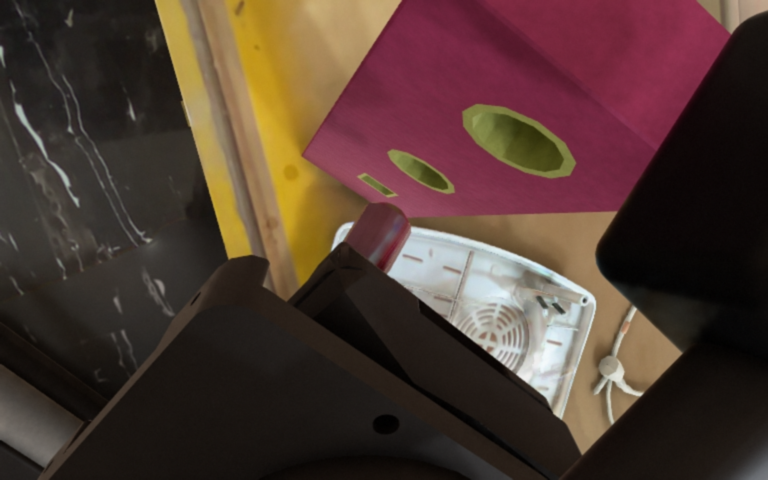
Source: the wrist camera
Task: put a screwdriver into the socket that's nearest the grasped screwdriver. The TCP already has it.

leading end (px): (392, 211)
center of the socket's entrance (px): (420, 172)
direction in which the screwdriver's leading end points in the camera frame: [0.47, -0.80, 0.37]
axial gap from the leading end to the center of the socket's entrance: 20.9 mm
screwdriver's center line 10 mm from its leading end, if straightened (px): (379, 233)
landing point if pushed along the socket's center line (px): (419, 167)
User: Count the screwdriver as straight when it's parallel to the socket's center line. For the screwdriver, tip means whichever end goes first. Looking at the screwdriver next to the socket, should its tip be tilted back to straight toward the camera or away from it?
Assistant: Its tip should be tilted back toward the camera.
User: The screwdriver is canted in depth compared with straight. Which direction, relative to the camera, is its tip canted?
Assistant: Away from the camera
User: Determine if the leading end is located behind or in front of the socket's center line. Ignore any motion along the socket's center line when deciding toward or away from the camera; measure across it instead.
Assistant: in front
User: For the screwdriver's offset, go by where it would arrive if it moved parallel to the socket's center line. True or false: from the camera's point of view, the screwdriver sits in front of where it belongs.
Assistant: True
